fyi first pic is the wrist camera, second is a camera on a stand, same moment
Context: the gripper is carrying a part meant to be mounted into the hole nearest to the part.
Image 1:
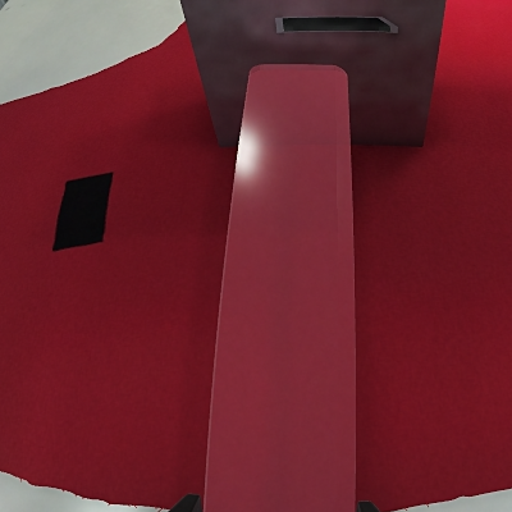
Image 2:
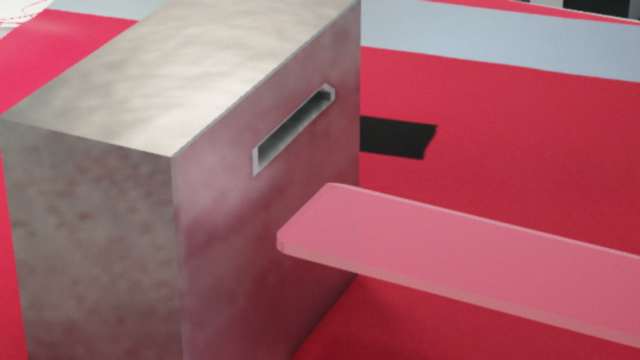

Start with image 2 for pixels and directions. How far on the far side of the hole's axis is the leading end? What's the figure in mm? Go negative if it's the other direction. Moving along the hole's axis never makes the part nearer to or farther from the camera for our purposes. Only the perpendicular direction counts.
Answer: -4.7
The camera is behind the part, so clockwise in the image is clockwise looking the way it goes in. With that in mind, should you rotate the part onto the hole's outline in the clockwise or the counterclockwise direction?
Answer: Rotate it in the counterclockwise direction.
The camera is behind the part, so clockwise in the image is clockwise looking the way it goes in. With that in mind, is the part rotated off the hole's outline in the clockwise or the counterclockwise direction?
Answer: It's rotated off in the clockwise direction.
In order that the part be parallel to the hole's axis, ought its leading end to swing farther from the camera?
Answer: Yes
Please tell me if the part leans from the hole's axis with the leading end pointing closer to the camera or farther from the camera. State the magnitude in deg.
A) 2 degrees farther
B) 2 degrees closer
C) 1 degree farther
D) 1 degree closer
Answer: B
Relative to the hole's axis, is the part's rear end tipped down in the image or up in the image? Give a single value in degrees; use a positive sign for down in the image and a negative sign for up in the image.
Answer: 1
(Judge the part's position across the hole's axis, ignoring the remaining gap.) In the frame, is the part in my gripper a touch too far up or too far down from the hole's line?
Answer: down
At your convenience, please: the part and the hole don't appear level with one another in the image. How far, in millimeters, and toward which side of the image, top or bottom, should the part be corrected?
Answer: Toward the top, 19.1 mm
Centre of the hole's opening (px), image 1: (337, 23)
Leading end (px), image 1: (298, 67)
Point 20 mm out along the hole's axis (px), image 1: (337, 53)
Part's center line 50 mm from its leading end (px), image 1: (293, 166)
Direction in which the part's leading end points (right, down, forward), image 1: [0.03, -0.95, 0.32]
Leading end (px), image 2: (303, 211)
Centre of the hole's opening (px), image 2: (296, 123)
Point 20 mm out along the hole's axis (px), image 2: (376, 139)
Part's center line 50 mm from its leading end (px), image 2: (518, 265)
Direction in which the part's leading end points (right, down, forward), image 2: [-0.91, -0.22, 0.35]
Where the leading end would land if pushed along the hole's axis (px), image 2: (269, 203)
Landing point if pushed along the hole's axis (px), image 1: (300, 54)
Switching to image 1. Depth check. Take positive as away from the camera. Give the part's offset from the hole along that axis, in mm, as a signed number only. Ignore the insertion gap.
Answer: +14.9
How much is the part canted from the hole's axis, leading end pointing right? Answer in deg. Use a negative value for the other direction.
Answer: -1
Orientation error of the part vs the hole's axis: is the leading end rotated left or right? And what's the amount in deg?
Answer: Left, 1 degree
